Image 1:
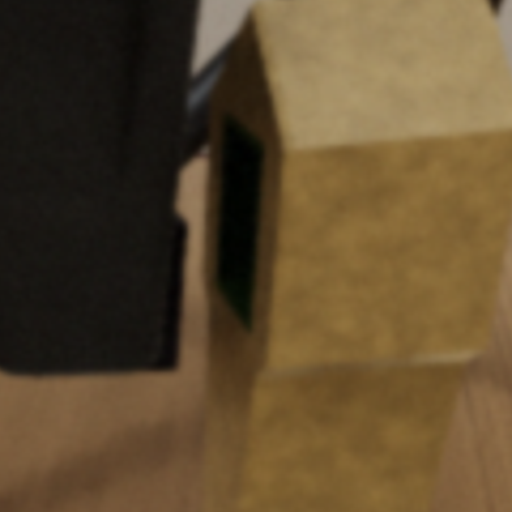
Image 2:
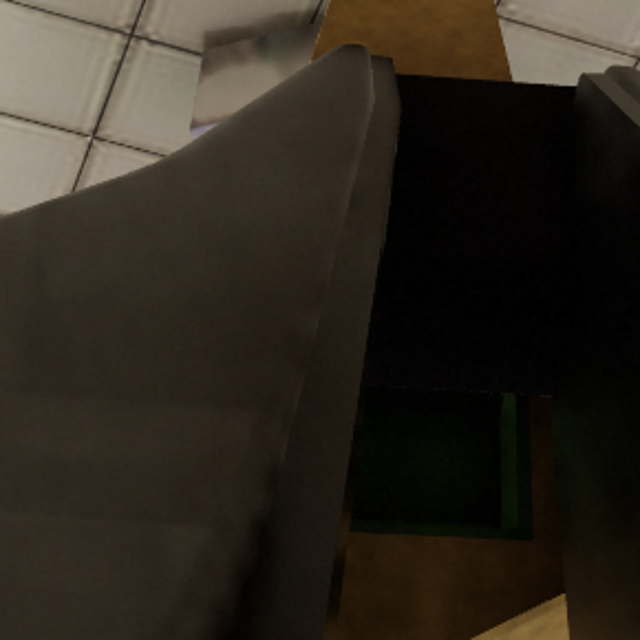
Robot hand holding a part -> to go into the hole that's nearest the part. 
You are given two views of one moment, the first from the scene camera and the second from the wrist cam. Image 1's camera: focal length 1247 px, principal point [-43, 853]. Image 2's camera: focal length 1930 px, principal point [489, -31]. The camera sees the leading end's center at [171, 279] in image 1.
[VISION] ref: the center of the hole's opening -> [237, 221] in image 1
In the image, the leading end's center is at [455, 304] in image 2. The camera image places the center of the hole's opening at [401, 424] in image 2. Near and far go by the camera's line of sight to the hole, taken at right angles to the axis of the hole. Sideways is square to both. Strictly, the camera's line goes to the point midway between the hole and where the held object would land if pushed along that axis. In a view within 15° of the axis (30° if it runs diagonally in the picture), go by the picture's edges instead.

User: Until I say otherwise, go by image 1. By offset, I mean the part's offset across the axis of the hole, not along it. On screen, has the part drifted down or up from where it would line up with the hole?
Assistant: Down
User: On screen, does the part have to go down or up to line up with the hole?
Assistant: Up
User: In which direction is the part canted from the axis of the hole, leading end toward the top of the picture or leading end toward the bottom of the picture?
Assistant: Down
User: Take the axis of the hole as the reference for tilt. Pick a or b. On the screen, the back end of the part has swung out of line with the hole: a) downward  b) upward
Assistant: b
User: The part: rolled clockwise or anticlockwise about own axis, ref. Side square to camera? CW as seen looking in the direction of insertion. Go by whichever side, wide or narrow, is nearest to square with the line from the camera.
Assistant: Clockwise
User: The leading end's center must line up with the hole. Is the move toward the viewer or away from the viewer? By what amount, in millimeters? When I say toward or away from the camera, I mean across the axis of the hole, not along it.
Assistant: 3.3 mm toward
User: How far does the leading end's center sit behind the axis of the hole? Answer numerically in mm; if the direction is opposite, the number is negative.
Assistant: 3.3
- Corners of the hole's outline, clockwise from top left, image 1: [225, 121], [261, 153], [249, 323], [217, 278]
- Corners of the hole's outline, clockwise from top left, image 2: [293, 328], [514, 341], [518, 528], [277, 515]
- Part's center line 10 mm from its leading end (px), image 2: [476, 177]
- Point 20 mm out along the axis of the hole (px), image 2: [437, 155]
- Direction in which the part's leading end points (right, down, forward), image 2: [-0.11, 0.71, 0.69]
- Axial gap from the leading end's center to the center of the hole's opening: 4.4 mm
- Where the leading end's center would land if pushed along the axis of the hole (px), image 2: [447, 356]
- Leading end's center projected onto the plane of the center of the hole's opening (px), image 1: [227, 274]
